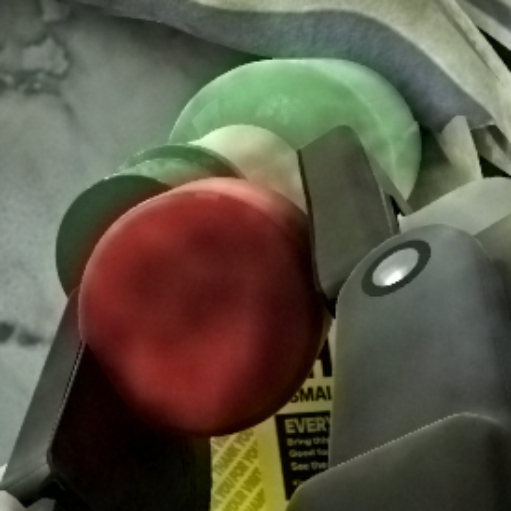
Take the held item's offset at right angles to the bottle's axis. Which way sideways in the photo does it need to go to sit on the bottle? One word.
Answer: left
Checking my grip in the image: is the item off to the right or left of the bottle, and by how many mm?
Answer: Right, 13.3 mm
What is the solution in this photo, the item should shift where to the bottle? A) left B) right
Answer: A
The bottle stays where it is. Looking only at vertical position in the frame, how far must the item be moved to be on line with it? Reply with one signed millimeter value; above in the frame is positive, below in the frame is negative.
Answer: +1.7 mm
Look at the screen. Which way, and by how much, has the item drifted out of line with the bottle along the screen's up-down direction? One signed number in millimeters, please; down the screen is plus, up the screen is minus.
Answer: +1.7 mm
